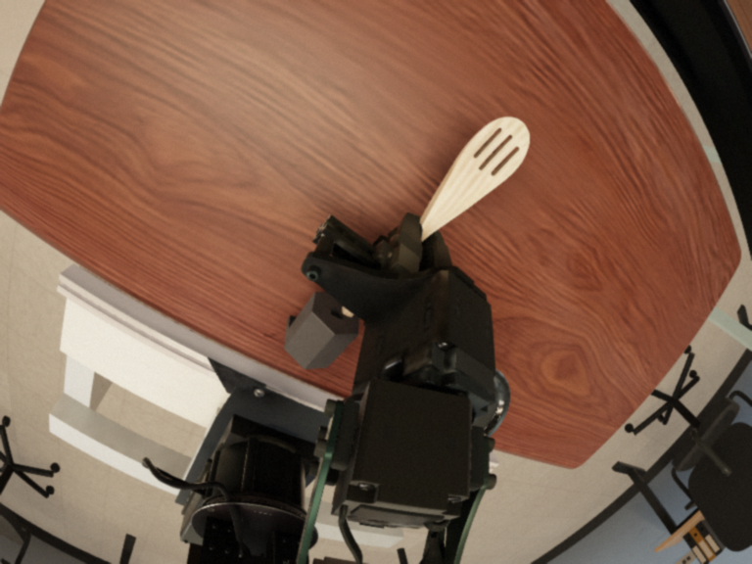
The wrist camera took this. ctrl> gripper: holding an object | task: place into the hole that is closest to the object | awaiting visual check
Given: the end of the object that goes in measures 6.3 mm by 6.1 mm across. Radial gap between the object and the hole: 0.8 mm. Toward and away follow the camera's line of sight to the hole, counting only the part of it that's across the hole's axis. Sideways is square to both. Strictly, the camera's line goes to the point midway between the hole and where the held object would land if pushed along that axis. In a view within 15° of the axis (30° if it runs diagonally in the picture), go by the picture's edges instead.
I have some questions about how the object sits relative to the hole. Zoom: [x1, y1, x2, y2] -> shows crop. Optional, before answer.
[300, 260, 400, 360]
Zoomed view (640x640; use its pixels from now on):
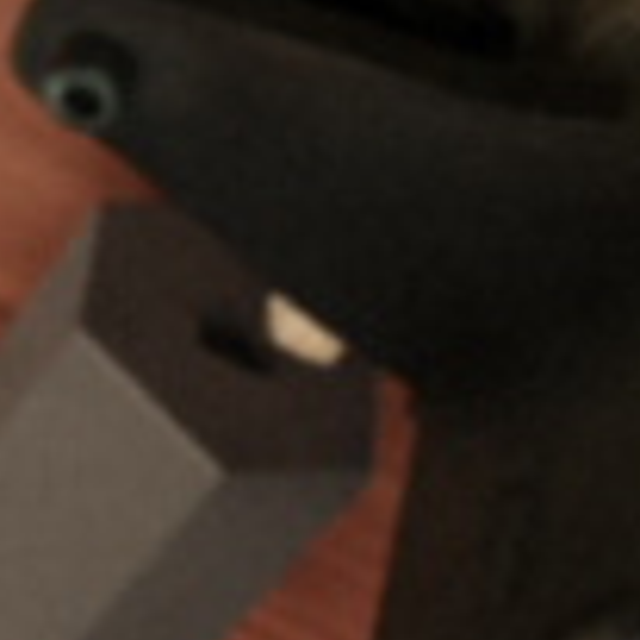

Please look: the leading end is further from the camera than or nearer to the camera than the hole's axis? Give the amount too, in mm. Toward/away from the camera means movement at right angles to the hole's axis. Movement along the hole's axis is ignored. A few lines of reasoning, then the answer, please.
Leading end at (295, 335), hole at (237, 334)
Gap along the axis ≈ 1.1 mm
Pushed straight in, it lands at (289, 342)
Its miss has a component of 27.3 px further from the camera
Scale that way ≈ 6.49 px/mm
Offset = 27.3 / 6.49 = 4.2 mm
Answer: Further, 4.2 mm

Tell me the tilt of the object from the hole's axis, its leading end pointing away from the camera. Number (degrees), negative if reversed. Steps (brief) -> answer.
If it were straight, the object would be seen about 54° from end-on
It's seen about 60° from end-on
Its tail end leans 60 - 54 = 6° further from the camera, so its leading end points nearer to the camera
Answer: -6
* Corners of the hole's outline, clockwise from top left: (204, 288), (276, 324), (271, 380), (197, 344)
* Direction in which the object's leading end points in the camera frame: [-0.63, 0.67, 0.40]
